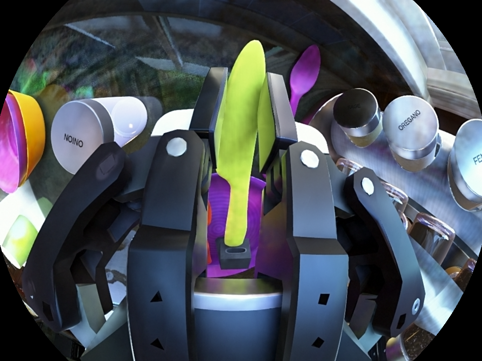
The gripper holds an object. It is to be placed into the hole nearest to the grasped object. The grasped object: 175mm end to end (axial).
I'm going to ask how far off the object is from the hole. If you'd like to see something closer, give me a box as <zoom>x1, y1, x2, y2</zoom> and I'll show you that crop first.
<zoom>200, 180, 300, 280</zoom>
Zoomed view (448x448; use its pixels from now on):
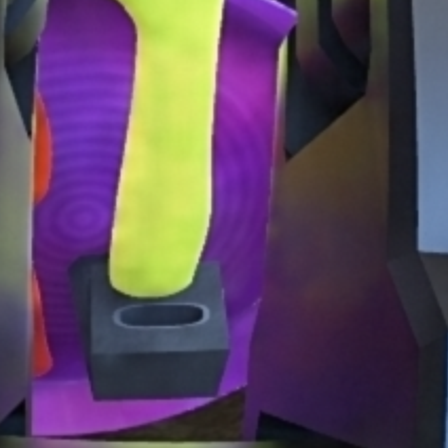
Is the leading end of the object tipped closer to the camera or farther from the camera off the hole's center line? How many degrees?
5 degrees farther
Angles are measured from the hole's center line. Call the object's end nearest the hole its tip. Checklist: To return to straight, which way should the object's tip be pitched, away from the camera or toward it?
The tip should be pitched 5° toward the camera.
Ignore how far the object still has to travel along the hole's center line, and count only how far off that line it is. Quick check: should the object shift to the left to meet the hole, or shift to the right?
It should shift to the right.
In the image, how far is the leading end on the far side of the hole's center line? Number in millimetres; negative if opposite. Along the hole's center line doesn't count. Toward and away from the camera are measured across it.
0
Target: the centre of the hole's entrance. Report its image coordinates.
[161, 315]
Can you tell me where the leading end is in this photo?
[151, 293]
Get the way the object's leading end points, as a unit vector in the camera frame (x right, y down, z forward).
[-0.08, 0.72, 0.69]
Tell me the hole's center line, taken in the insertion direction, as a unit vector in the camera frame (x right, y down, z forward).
[-0.07, 0.78, 0.62]
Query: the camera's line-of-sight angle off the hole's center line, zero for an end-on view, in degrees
28
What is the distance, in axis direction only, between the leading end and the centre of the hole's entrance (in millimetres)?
10
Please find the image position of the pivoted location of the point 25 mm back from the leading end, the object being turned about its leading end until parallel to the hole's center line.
[155, 235]
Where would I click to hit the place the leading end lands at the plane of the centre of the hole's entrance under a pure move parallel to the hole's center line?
[149, 312]
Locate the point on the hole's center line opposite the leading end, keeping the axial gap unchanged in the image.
[163, 295]
